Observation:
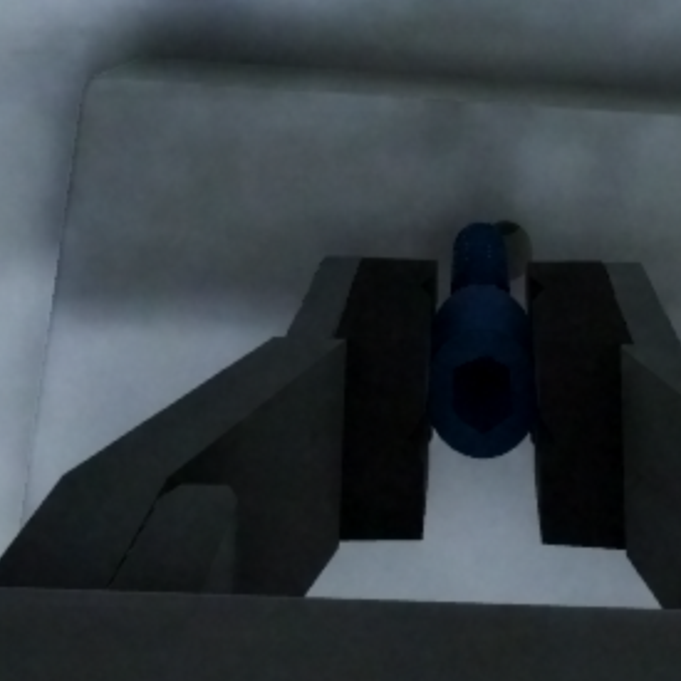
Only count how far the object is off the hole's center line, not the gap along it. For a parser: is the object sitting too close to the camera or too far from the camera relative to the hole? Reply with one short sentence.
It is too close to the camera.
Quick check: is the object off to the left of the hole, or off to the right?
It's off to the left.
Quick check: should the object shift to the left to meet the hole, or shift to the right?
It should shift to the right.
